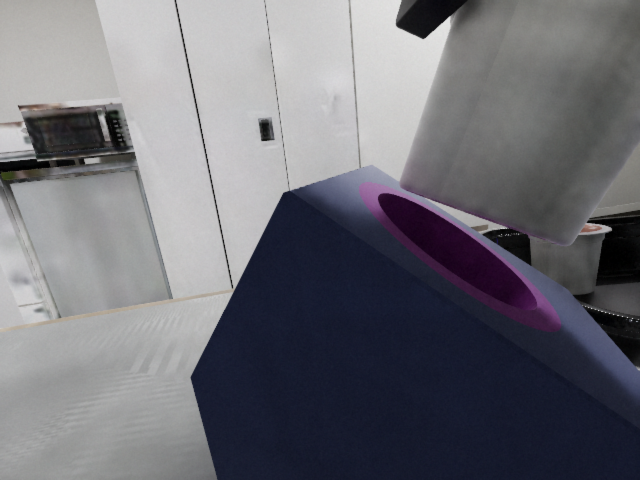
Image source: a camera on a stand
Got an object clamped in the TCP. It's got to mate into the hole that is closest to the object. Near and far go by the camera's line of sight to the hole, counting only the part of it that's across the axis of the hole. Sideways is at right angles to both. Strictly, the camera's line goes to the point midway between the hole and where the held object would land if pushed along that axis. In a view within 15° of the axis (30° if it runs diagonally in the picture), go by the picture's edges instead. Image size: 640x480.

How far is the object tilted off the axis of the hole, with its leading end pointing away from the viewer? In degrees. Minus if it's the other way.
-7

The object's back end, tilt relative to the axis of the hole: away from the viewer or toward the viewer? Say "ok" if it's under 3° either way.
away

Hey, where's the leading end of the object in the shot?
[474, 215]

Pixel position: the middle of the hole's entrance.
[453, 242]

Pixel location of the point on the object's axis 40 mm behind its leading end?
[563, 28]

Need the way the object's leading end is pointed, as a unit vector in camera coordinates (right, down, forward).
[-0.33, 0.92, 0.22]

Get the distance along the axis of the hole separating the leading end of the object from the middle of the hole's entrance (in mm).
8.0 mm

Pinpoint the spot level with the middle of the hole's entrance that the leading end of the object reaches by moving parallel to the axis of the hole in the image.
[452, 242]

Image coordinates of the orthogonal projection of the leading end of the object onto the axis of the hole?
[476, 215]
